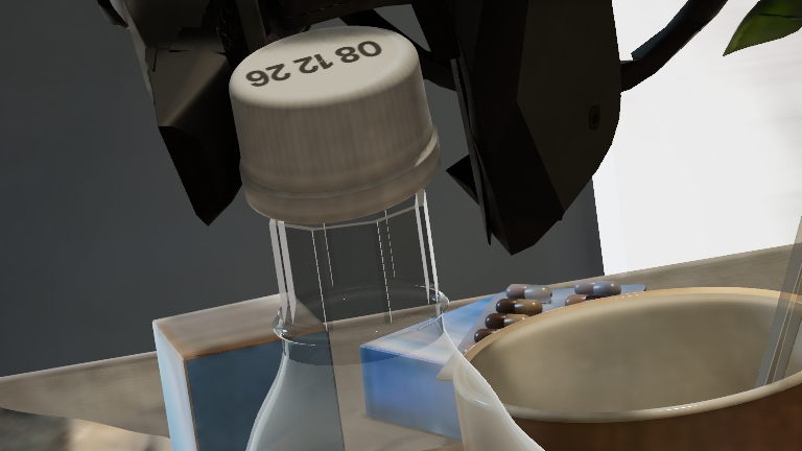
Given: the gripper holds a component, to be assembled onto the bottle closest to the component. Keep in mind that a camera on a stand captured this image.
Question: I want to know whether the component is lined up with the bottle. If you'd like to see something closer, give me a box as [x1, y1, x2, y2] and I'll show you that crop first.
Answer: [210, 40, 520, 350]
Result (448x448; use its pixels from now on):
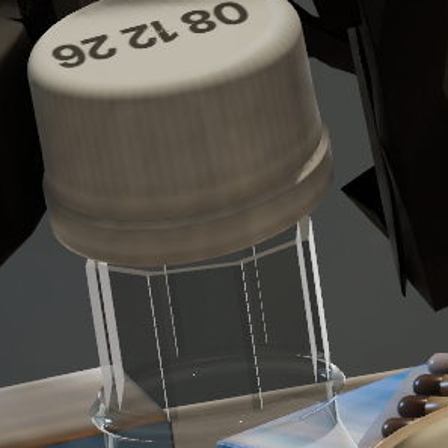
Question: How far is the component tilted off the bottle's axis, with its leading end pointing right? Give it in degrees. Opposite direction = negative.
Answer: 2.4
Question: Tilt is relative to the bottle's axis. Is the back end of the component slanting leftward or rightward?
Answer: It slants leftward.
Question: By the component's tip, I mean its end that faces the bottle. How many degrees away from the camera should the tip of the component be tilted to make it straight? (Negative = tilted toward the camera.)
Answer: -11.1°
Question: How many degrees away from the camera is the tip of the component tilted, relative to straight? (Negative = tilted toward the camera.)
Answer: 11.1°
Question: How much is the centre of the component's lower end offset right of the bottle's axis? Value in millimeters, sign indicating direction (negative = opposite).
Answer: 0.0
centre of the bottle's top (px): (198,241)
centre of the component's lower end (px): (193,203)
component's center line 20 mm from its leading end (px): (162,40)
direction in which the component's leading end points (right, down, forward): [0.16, 0.89, 0.44]
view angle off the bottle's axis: 75.8°
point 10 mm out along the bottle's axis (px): (186,154)
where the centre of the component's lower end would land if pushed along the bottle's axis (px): (199,244)
